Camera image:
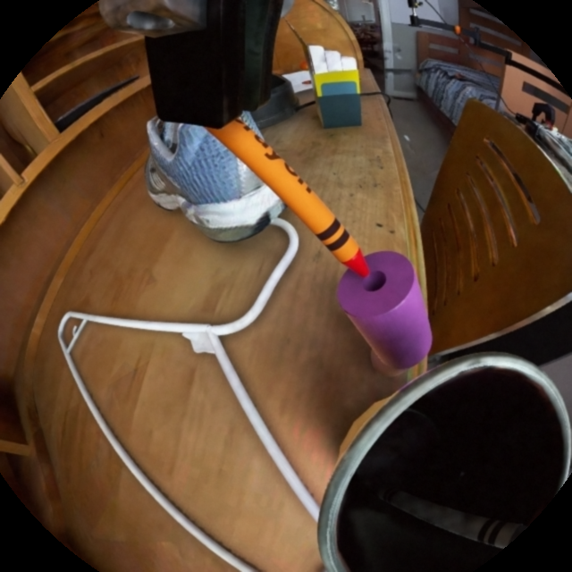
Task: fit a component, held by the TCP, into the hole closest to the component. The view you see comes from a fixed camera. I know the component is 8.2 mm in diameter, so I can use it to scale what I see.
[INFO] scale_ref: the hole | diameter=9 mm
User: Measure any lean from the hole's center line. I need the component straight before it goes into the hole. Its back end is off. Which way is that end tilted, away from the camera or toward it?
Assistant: Away from the camera.
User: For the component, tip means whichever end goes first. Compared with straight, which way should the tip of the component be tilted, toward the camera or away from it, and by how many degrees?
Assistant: Away from the camera, 6°
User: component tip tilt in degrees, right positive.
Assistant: 8
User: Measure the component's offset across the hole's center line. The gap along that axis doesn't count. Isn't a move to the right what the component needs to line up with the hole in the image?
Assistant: Yes
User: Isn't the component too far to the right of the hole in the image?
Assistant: No
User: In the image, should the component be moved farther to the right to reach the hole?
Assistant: Yes
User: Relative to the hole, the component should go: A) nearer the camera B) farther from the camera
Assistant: A
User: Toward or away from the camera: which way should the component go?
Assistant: Toward the camera
